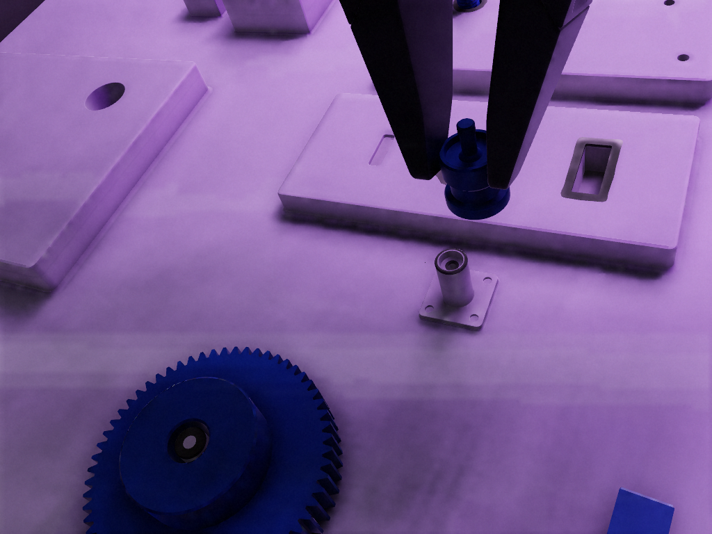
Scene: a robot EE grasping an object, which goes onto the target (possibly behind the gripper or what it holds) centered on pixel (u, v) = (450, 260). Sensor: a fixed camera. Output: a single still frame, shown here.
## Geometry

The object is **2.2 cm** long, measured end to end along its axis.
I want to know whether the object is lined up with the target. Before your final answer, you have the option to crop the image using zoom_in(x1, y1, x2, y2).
zoom_in(390, 100, 630, 340)
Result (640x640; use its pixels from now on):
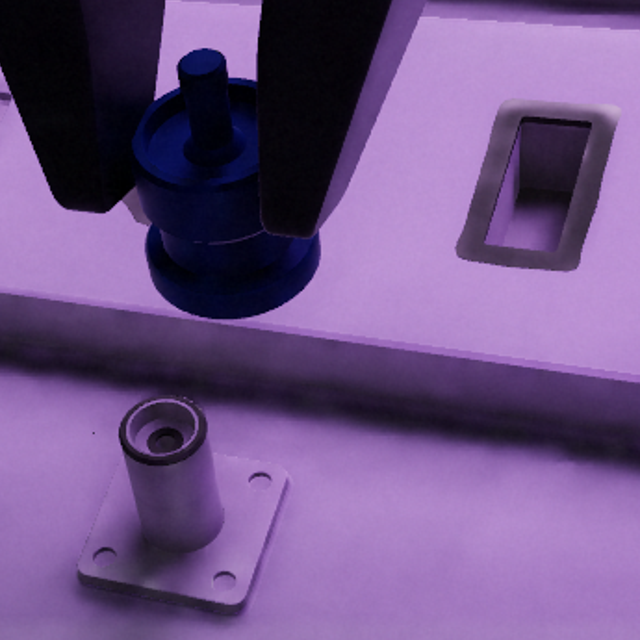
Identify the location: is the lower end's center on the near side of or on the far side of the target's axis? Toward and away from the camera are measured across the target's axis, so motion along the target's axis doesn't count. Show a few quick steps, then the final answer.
Lower end at [234, 261], target at [162, 426]
Gap along the axis ≈ 19.3 mm
Pushed straight on, it lands at [256, 402]
Its miss has a component of 6.5 px to the far side
Scale that way ≈ 8.21 px/mm
Offset = 6.5 / 8.21 = 0.8 mm
Answer: Far side
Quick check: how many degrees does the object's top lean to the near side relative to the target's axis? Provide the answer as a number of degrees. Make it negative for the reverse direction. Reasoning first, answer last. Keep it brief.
If it were straight, the object would be seen about 44° from end-on
It's seen about 45° from end-on
Its top leans 45 - 44 = 1° to the far side, so its lower end points to the near side
Answer: -1
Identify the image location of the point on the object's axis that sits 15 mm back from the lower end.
[212, 131]
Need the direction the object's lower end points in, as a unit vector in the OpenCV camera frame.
[0.25, 0.62, 0.74]
